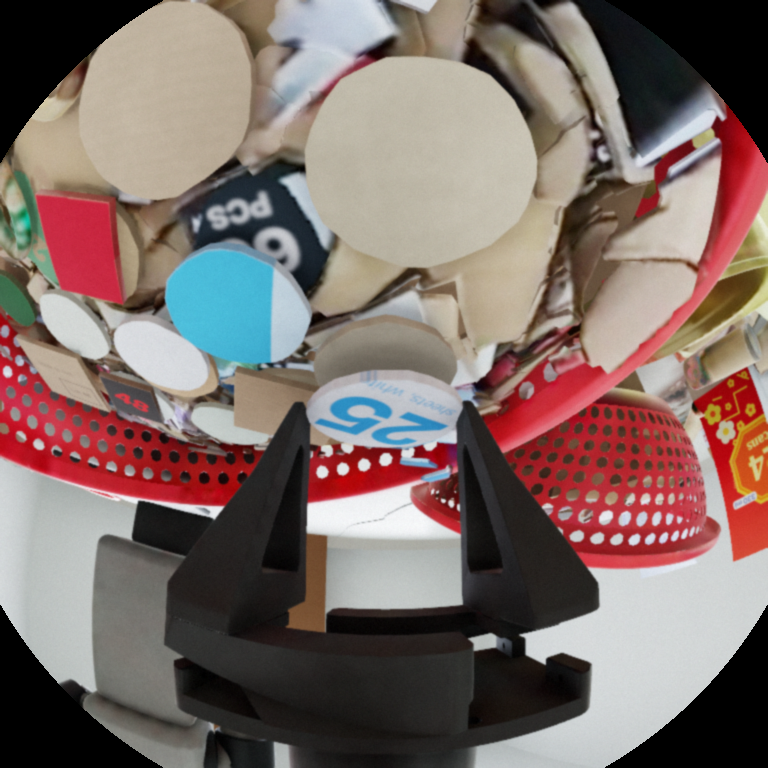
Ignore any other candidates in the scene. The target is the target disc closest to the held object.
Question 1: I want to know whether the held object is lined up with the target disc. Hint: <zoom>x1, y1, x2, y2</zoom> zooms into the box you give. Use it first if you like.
<zoom>270, 240, 560, 530</zoom>
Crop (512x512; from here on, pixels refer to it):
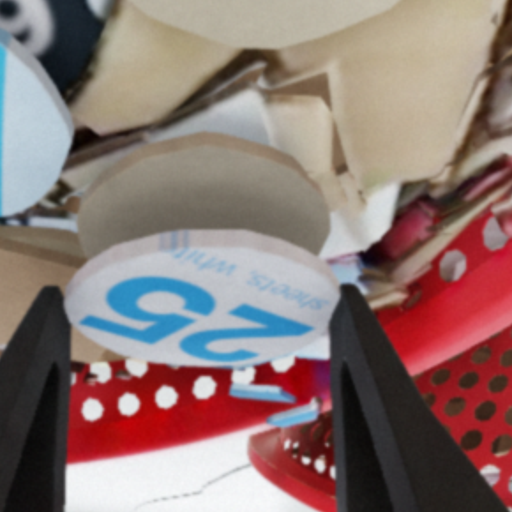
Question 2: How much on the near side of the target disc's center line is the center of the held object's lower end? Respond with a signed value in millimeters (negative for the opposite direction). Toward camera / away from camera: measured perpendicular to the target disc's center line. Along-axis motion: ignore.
-7
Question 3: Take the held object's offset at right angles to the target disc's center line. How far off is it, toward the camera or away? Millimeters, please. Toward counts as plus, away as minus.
-7 mm
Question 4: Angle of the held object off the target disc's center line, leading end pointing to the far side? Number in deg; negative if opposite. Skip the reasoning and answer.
-1
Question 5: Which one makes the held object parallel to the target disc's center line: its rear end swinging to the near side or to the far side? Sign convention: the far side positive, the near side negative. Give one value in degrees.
-1
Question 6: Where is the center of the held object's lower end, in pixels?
(202, 304)
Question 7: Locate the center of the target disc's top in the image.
(203, 238)
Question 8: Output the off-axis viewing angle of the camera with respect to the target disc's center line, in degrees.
55°
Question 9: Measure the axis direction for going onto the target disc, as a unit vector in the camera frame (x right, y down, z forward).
[0.00, -0.83, 0.55]
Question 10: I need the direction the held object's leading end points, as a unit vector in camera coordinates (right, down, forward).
[-0.01, -0.84, 0.54]
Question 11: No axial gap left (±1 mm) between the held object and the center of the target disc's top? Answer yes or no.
no
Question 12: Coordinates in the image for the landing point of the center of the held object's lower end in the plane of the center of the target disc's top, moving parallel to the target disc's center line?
(201, 255)
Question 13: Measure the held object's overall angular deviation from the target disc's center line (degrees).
1°
